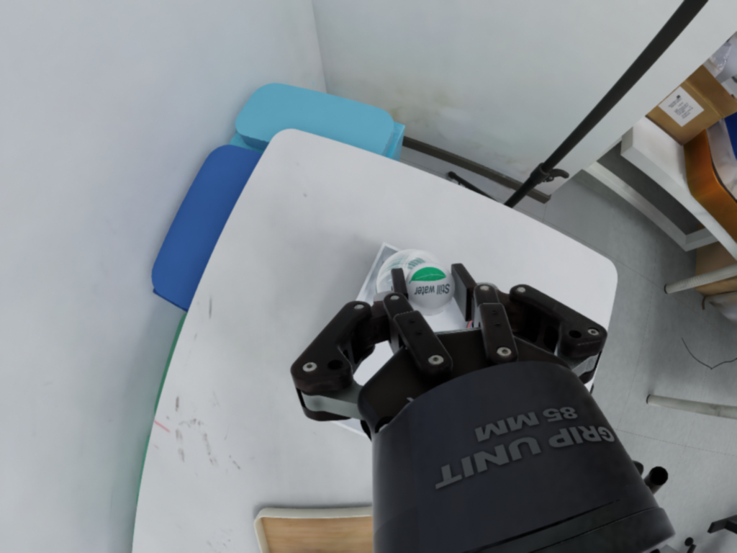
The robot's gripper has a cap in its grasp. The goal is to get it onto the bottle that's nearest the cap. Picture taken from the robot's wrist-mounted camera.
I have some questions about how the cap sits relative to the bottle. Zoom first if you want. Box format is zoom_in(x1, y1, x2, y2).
zoom_in(360, 220, 490, 350)
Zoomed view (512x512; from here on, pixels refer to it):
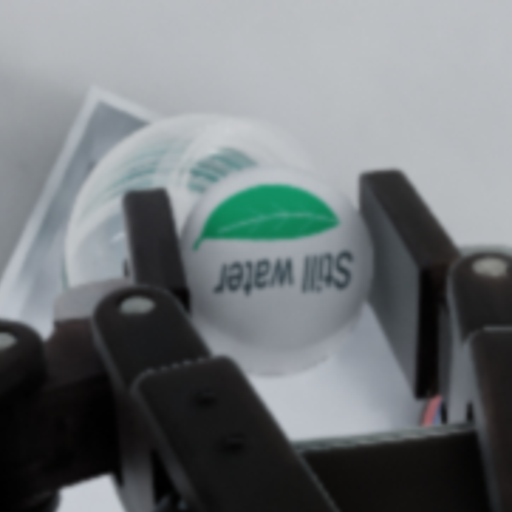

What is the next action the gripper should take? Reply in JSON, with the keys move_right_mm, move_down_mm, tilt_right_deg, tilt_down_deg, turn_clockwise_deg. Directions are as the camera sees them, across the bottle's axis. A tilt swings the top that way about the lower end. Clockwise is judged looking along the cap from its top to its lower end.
{"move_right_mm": -1.6, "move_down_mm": -18.4, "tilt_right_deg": 5, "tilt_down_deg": 12, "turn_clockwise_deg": 0}

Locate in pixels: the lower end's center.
(268, 285)

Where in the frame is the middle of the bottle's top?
(247, 186)

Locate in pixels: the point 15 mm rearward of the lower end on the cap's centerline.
(276, 254)

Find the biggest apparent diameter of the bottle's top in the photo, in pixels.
144 px

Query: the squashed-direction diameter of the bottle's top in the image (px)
138 px

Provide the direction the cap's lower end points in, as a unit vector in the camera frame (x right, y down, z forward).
[0.08, 0.37, 0.93]

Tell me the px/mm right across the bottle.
5.5

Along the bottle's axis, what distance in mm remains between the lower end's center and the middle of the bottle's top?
Unclear from nearly end-on: roughly 0 to 19 mm. A side view would settle it.

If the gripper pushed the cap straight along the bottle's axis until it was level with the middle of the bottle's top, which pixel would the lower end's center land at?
(259, 290)

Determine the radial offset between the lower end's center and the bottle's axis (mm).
18.5 mm
